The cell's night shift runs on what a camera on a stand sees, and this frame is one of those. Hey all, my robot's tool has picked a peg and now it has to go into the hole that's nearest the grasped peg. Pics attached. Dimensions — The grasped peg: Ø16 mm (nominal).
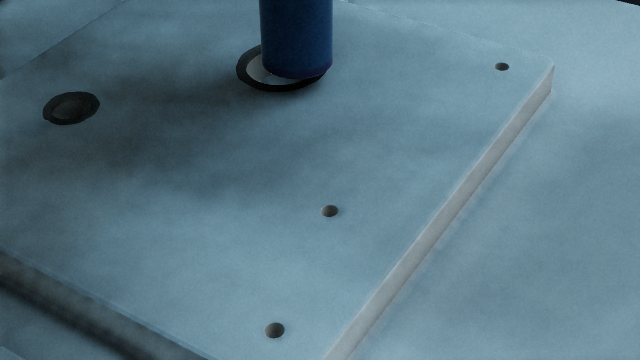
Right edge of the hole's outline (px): [318, 61]
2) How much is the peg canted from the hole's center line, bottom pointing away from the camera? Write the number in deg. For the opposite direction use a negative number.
-3
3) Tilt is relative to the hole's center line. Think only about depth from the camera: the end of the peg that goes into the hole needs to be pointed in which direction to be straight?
Away from the camera
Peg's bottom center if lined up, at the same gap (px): [280, 49]
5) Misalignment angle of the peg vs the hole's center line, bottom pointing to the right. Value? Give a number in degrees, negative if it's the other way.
-3
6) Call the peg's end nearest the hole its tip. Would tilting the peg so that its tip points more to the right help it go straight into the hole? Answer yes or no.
yes
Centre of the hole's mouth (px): [282, 64]
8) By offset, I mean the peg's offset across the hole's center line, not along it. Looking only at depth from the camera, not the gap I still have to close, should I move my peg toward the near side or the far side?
Toward the far side.
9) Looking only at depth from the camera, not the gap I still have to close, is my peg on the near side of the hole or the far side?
It's on the near side.
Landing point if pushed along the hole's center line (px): [298, 77]
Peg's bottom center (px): [297, 62]
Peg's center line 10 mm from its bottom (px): [296, 22]
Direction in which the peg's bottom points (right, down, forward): [0.01, 0.80, 0.60]
